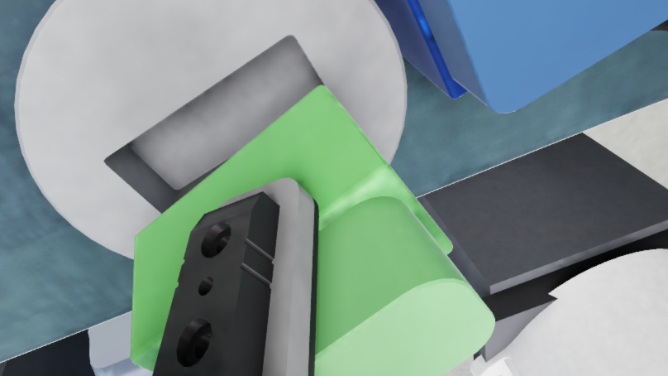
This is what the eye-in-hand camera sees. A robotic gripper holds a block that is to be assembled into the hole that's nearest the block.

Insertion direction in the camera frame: [-0.19, -0.52, 0.83]
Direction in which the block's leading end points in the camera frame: [-0.25, -0.50, 0.83]
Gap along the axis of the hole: 1.86 cm
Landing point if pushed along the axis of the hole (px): (252, 156)
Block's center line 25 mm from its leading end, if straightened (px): (278, 263)
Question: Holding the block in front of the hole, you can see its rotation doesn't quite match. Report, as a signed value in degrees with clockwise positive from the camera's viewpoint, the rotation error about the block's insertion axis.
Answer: -5 degrees
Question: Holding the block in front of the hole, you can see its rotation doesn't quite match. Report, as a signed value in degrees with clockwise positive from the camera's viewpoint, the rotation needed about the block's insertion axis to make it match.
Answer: +5 degrees
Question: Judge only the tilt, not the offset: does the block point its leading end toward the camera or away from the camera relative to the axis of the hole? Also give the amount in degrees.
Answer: 0°
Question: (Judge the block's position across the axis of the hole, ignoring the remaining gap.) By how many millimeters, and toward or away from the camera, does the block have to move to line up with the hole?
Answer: 8.0 mm toward the camera.
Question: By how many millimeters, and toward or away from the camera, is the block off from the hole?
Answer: 8.0 mm away from the camera.
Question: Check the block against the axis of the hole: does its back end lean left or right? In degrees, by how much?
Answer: Right, 4°
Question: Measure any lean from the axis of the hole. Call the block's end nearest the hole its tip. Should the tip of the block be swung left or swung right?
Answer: It should be swung right.
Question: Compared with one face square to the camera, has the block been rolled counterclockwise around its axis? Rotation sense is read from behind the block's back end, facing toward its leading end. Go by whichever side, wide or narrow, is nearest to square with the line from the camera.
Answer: Yes
